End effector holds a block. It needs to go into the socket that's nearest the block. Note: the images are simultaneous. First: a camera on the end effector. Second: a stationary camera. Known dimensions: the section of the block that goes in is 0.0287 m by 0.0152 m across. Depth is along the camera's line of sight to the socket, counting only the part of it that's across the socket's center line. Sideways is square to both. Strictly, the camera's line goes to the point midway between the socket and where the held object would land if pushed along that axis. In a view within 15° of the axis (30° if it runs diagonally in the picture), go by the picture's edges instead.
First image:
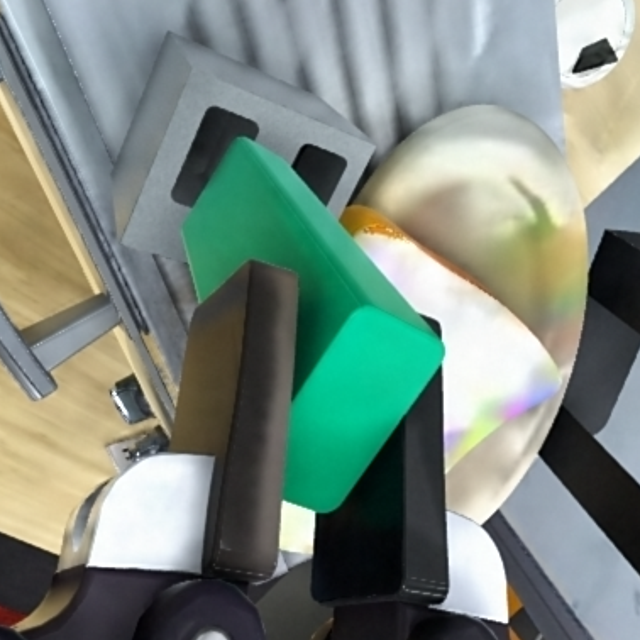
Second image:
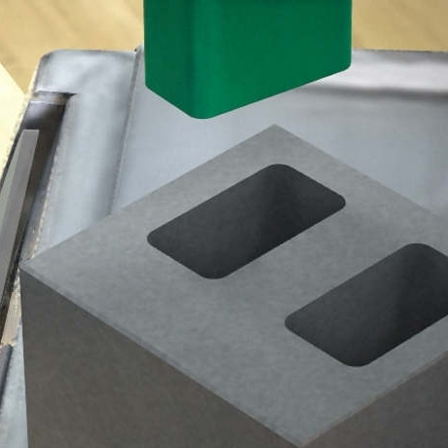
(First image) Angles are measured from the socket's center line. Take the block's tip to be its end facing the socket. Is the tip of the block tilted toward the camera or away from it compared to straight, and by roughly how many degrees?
Away from the camera, 5°
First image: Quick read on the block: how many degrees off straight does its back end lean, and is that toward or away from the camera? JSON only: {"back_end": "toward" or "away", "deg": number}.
{"back_end": "toward", "deg": 5}
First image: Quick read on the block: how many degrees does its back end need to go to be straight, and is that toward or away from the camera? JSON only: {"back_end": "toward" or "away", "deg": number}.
{"back_end": "away", "deg": 5}
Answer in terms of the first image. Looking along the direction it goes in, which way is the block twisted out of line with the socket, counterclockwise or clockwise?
It's twisted 8° clockwise out of line.
